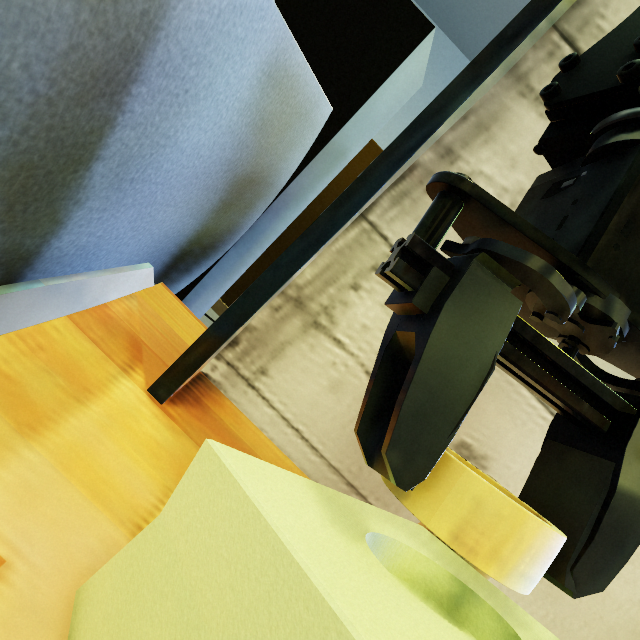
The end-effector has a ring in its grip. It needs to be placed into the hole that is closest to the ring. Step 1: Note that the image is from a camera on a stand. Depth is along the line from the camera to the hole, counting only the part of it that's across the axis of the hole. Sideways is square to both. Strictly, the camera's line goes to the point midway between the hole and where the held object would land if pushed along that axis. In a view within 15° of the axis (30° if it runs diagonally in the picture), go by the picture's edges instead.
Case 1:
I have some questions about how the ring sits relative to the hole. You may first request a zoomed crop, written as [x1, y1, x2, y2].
[260, 260, 640, 640]
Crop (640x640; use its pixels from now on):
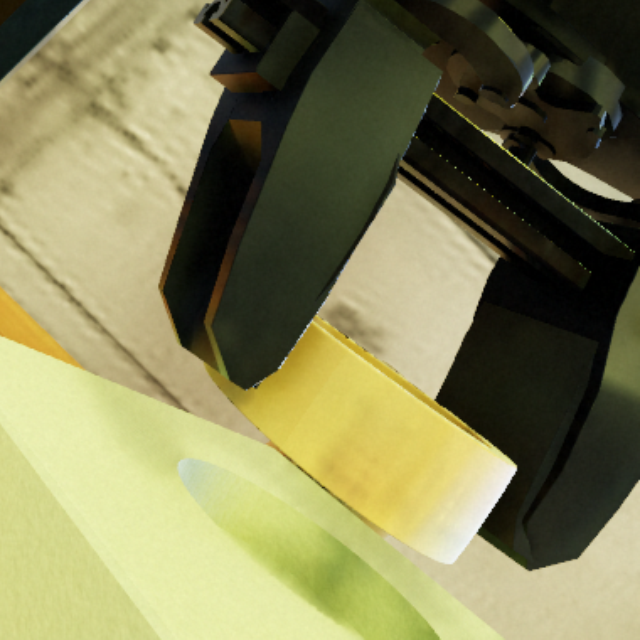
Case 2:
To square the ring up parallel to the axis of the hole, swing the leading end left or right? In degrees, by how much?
6° right
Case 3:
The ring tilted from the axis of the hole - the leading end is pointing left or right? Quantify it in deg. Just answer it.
6° left
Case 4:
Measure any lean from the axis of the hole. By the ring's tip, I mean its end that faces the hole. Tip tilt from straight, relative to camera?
2° away from the camera.
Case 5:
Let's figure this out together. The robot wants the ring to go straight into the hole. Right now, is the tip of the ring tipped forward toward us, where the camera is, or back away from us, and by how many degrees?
Back away from us, 2 degrees.
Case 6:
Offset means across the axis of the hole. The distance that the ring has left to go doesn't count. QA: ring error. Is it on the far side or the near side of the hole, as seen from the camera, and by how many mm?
Near side, 3 mm
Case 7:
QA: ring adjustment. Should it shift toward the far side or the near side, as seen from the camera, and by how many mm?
Far side, 3 mm
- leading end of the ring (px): [320, 450]
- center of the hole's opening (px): [305, 551]
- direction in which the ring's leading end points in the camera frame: [-0.58, 0.82, -0.03]
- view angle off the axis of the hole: 77°
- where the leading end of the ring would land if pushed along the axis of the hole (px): [274, 534]
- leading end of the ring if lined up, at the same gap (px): [350, 467]
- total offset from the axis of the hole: 5 mm
